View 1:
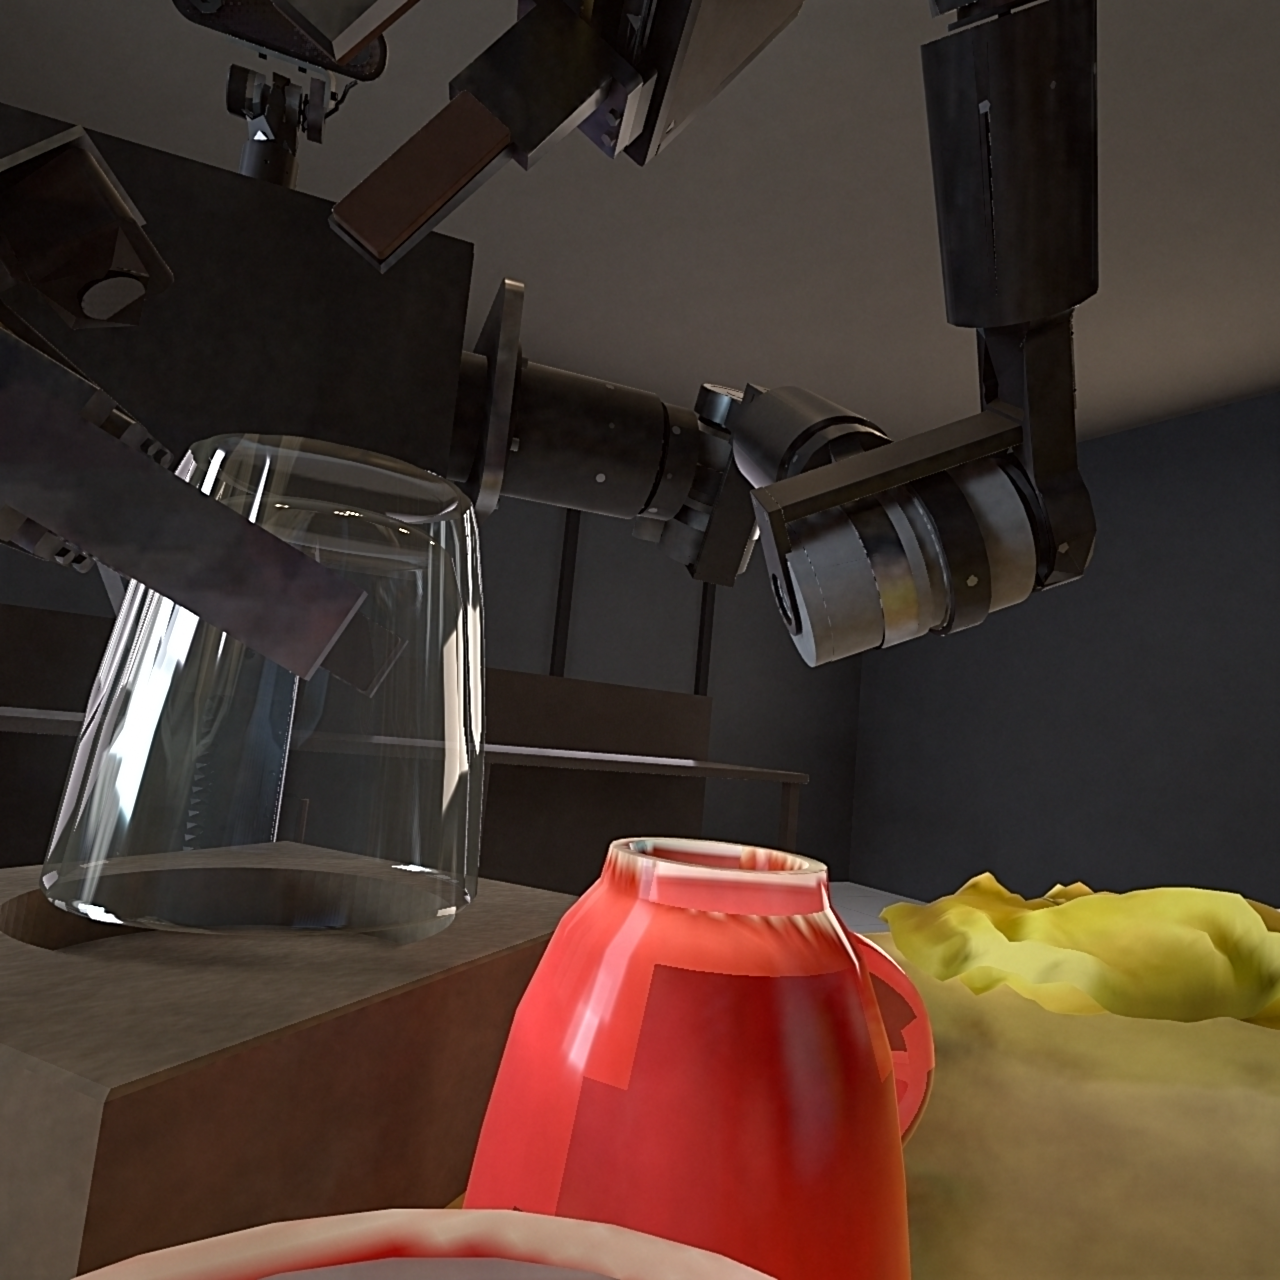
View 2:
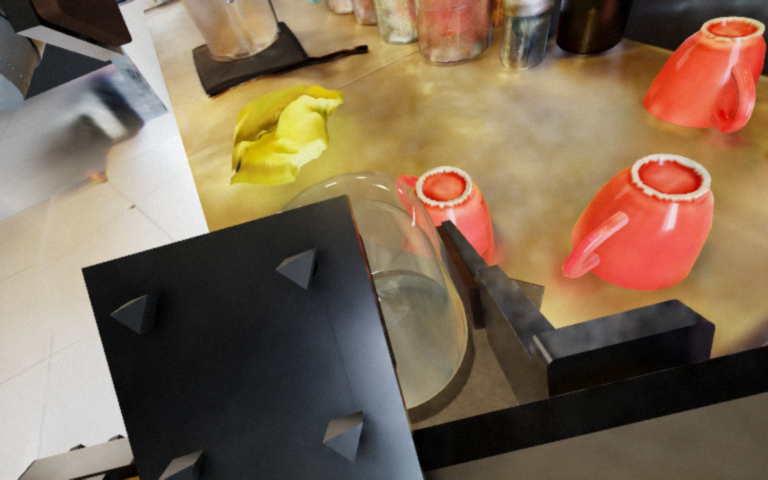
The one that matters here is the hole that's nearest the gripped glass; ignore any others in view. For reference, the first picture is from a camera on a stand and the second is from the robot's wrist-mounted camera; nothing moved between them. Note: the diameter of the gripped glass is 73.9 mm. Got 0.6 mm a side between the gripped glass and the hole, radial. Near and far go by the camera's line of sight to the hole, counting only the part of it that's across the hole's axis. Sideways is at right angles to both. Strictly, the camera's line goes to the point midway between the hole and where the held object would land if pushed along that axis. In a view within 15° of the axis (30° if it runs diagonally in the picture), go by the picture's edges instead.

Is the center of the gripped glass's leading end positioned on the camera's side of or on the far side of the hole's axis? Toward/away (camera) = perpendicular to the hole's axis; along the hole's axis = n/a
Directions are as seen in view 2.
far side

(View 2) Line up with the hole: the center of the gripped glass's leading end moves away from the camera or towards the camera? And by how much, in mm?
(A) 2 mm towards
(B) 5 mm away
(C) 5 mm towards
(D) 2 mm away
C

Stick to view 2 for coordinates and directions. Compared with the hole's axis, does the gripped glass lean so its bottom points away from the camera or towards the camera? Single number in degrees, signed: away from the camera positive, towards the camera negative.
0

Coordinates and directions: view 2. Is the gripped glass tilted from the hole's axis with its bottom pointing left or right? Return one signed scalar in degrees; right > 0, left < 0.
1
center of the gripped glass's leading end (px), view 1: (277, 888)
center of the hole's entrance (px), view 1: (248, 905)
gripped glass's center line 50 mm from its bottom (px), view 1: (316, 627)
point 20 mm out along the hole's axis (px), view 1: (264, 796)
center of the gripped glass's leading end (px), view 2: (390, 330)
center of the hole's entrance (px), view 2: (396, 340)
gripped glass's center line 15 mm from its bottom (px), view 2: (384, 316)
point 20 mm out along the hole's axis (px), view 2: (388, 322)
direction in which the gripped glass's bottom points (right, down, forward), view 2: [0.21, 0.61, 0.76]
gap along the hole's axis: 3 mm
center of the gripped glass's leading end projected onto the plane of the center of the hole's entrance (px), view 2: (391, 332)
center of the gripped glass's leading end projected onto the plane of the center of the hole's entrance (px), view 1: (275, 904)
